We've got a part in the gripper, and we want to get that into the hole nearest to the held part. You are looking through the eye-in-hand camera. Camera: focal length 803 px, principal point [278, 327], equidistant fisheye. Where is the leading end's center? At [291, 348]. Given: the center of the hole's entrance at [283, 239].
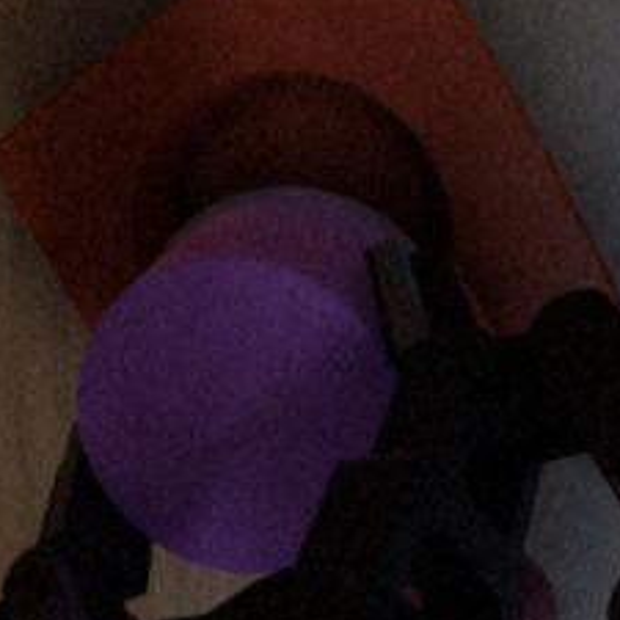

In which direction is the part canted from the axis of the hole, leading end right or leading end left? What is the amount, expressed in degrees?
4° left
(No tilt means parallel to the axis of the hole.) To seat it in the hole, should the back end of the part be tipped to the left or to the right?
left
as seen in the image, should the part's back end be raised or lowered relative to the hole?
it should be lowered.
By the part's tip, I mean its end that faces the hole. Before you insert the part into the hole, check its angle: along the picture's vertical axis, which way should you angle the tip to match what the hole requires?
Up
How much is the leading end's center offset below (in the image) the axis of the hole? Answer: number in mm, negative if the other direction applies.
+24.6
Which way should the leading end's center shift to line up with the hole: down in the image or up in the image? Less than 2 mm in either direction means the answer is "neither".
up
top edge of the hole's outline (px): [284, 70]
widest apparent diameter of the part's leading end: 319 px
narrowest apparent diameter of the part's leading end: 301 px
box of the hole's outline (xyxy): [133, 70, 453, 396]
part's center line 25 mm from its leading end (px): [267, 380]
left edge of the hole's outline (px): [132, 231]
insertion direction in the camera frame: [0.29, -0.31, 0.91]
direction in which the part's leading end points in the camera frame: [0.21, -0.24, 0.95]
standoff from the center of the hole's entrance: 5.3 mm
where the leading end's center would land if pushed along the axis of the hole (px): [297, 341]
